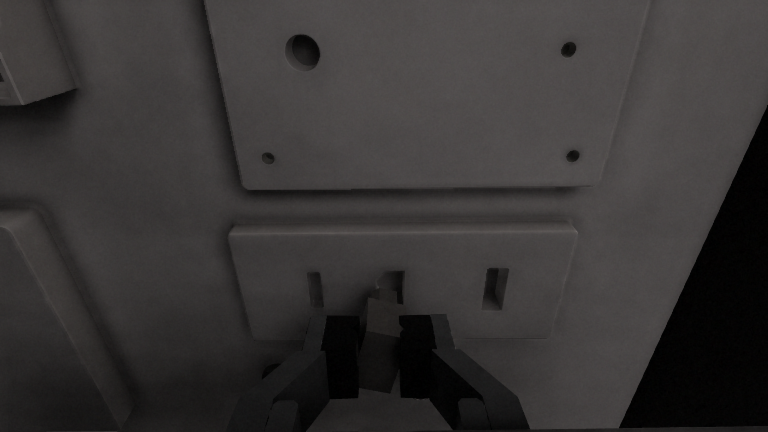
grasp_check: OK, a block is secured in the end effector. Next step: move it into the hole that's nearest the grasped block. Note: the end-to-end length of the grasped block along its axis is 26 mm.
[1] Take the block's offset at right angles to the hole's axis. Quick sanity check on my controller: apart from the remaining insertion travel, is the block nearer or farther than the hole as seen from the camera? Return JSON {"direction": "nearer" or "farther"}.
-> {"direction": "farther"}
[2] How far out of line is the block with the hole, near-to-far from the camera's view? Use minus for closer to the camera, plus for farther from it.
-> +1.5 mm
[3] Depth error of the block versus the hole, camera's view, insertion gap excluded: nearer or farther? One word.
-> farther
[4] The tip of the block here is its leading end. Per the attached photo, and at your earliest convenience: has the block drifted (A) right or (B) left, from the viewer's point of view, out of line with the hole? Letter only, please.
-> B
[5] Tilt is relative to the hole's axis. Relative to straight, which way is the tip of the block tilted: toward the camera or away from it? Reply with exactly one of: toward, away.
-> away
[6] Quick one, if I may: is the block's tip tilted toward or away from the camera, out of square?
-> Away
